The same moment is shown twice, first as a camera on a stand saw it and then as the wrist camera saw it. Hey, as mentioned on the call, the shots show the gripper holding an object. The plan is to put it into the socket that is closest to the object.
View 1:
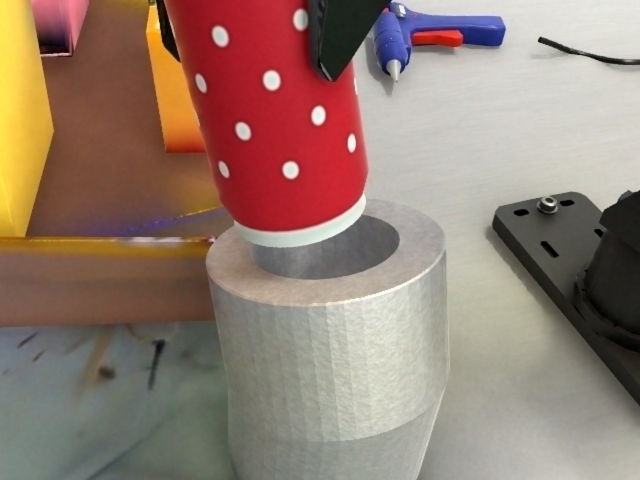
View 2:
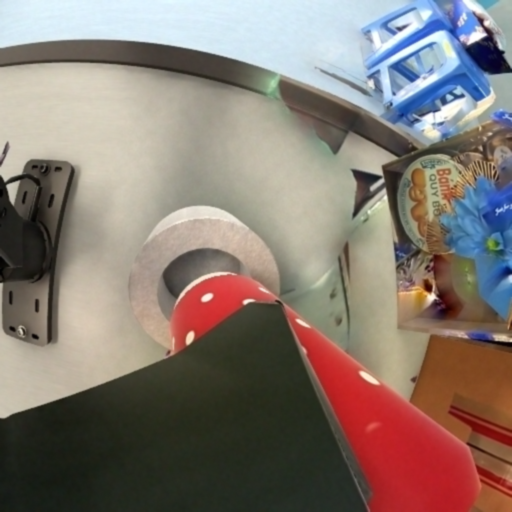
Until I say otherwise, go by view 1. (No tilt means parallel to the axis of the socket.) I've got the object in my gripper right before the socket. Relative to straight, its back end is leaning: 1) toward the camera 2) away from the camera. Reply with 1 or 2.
1
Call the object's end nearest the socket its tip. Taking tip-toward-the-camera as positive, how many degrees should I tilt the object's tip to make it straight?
6.5 degrees
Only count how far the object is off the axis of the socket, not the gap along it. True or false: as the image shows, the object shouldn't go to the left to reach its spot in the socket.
True
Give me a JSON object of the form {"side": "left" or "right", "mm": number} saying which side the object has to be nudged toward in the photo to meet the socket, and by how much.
{"side": "right", "mm": 8}
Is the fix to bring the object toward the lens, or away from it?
Toward the lens, 3 mm.
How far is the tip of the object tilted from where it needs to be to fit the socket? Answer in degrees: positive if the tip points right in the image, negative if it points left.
+4.4°
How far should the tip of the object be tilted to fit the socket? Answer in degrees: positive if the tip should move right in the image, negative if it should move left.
-4.4°
